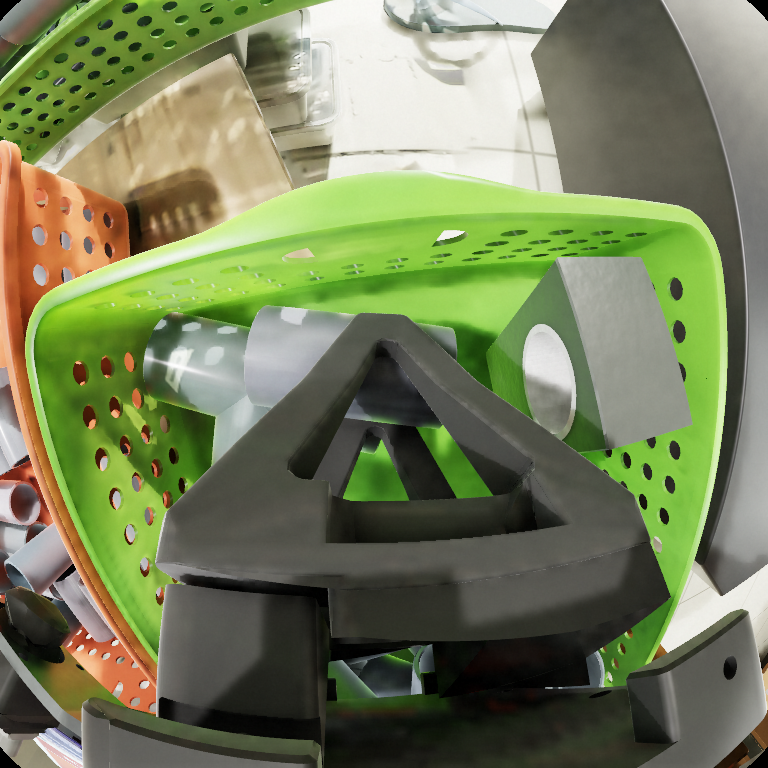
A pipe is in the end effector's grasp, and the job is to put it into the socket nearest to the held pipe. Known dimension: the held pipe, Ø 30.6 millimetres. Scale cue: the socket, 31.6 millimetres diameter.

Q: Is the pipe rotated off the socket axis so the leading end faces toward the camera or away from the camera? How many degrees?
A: Away, 2°
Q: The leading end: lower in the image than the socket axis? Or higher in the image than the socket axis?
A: Higher
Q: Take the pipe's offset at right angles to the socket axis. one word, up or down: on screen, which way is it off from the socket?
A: up
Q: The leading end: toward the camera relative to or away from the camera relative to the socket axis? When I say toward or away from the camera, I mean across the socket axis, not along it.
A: Away
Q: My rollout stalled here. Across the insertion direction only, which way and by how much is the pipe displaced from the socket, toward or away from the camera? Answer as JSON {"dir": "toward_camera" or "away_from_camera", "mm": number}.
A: {"dir": "away_from_camera", "mm": 4.5}
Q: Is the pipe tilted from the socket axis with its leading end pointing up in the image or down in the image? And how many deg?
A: Down, 15°
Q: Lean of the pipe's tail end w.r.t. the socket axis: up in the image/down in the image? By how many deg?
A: Up, 15°
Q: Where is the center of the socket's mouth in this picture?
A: (545, 383)
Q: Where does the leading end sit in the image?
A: (444, 378)
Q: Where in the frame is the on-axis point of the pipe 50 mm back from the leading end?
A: (280, 357)
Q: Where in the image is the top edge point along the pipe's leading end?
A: (449, 328)
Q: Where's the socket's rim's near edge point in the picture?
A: (570, 380)
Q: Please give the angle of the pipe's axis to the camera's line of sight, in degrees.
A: 79°
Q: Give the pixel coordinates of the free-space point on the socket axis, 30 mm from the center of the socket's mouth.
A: (453, 397)
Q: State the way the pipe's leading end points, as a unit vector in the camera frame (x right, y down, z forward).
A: [0.99, 0.13, 0.03]
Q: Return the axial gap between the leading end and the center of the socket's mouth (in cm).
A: 3.09 cm
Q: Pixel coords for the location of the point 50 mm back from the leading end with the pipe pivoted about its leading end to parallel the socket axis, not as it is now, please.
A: (281, 401)
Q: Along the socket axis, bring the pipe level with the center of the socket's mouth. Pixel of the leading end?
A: (537, 365)
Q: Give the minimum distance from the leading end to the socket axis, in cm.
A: 0.75 cm
